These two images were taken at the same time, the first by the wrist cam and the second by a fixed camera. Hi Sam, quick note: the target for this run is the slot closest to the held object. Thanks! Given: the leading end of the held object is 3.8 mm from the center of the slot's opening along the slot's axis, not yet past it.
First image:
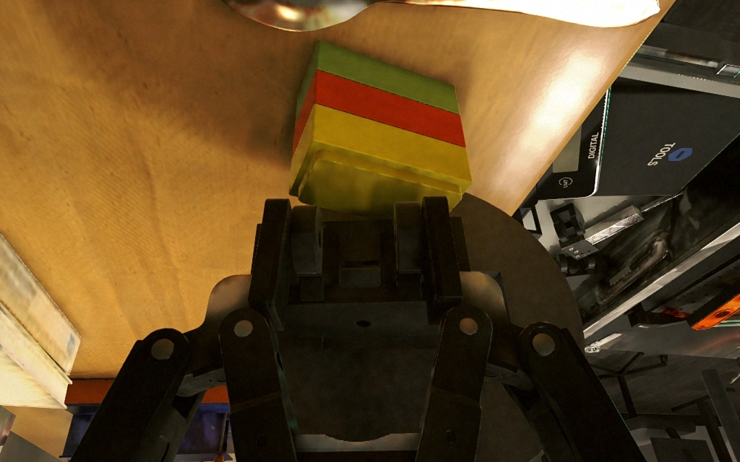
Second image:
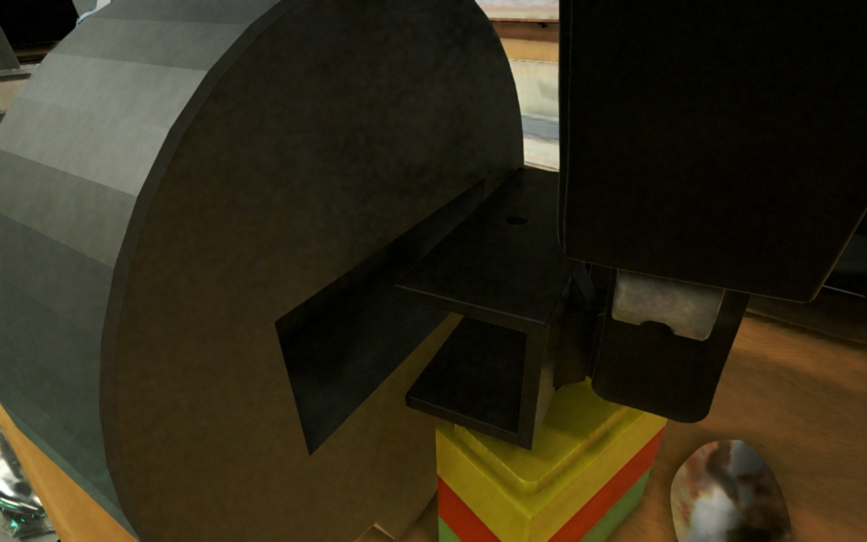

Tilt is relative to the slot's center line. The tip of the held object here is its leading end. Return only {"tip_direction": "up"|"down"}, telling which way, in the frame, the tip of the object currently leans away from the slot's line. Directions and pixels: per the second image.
{"tip_direction": "down"}
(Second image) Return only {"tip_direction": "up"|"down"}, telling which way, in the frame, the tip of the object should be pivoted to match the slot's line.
{"tip_direction": "up"}
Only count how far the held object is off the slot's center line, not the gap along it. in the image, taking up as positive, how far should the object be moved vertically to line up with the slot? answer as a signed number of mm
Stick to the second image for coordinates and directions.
-11.6 mm
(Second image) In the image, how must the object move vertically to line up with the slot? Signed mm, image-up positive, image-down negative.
-11.6 mm
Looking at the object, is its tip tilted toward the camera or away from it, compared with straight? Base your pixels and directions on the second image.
toward
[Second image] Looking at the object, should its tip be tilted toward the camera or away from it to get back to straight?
away
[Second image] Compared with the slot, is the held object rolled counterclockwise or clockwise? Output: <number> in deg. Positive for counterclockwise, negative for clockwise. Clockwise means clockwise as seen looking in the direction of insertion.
0
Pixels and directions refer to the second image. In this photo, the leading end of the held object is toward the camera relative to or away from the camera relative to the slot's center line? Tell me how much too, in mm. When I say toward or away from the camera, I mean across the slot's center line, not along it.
19.3 mm away
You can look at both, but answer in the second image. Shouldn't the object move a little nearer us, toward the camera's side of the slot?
Yes
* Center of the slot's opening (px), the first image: (416, 308)
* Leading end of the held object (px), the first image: (363, 297)
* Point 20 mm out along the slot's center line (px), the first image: (424, 285)
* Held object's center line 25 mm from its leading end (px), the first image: (360, 266)
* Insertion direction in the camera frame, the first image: [-0.07, 0.57, 0.82]
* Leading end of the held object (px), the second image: (467, 267)
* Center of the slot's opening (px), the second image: (410, 295)
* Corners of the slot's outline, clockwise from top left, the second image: (274, 322), (485, 175), (481, 281), (308, 457)
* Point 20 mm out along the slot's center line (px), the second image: (482, 320)
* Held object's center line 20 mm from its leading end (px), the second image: (538, 283)
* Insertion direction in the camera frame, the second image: [-0.84, -0.26, 0.47]
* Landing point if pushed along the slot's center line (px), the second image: (455, 263)
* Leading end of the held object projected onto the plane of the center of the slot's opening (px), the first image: (362, 302)
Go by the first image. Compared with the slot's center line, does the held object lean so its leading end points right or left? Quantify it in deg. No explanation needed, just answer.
6 degrees right
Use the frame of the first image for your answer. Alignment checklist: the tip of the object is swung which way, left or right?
right
